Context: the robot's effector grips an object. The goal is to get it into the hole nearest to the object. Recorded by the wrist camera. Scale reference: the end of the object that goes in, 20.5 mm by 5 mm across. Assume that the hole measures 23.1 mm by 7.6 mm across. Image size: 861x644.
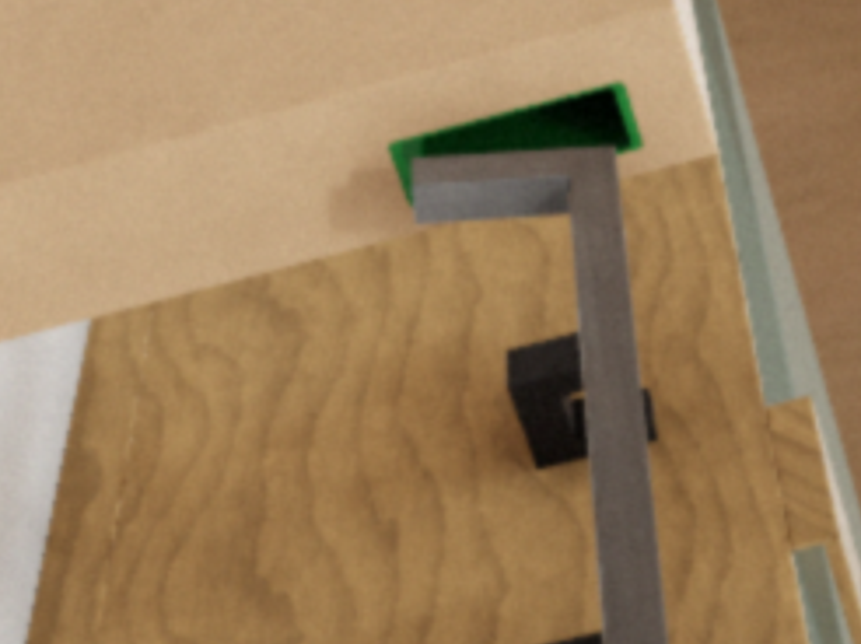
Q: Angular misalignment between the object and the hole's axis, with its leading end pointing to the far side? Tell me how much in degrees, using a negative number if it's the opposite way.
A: -3
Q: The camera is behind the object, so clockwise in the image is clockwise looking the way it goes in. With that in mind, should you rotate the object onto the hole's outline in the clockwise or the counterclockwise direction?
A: Rotate it in the counterclockwise direction.
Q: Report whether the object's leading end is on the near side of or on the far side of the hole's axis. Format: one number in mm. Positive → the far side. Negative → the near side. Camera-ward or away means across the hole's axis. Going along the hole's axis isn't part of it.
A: -2.0
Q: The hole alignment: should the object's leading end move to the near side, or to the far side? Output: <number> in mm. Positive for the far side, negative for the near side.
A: +2.0
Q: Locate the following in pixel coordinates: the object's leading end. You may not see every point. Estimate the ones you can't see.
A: (514, 170)
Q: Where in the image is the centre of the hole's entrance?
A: (515, 145)
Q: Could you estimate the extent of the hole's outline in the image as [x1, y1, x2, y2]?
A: [398, 86, 632, 203]
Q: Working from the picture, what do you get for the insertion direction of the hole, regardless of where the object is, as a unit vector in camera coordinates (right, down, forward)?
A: [-0.04, -0.49, 0.87]
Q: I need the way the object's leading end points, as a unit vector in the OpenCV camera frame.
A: [-0.04, -0.54, 0.84]
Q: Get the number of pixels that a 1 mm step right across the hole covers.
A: 9.6
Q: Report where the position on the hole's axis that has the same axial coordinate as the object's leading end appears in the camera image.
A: (517, 187)
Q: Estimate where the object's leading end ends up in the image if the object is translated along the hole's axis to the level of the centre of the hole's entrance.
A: (512, 129)
